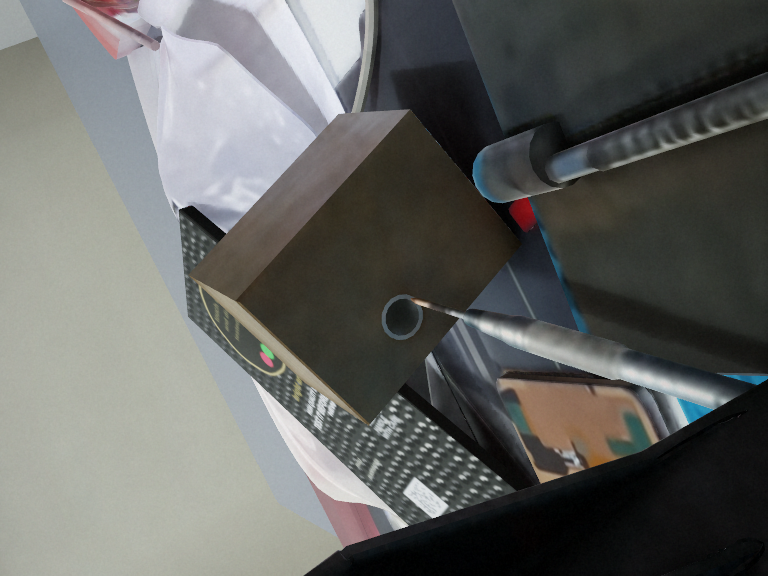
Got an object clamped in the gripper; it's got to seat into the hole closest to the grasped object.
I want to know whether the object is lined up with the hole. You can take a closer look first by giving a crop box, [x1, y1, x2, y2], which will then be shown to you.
[350, 220, 470, 340]
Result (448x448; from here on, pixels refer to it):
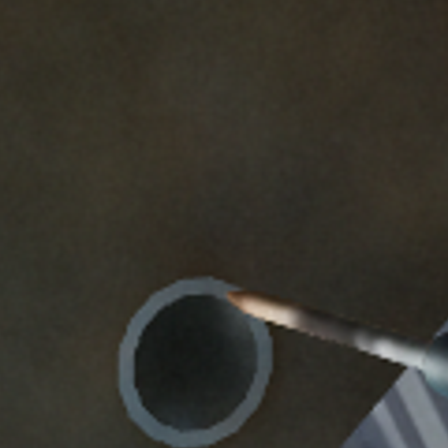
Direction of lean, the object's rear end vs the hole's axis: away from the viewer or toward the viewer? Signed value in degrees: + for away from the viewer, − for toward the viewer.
5
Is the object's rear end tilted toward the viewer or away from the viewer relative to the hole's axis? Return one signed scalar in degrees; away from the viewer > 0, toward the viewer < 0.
5
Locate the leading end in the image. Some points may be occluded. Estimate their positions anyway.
(229, 295)
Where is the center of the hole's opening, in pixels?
(195, 363)
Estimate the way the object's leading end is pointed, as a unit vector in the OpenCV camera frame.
[-0.52, -0.15, 0.84]
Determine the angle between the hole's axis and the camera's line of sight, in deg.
29
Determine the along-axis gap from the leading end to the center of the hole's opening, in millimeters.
2.0
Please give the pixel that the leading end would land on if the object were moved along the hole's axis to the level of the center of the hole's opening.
(215, 290)
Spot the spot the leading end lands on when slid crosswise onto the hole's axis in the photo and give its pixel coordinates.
(209, 368)
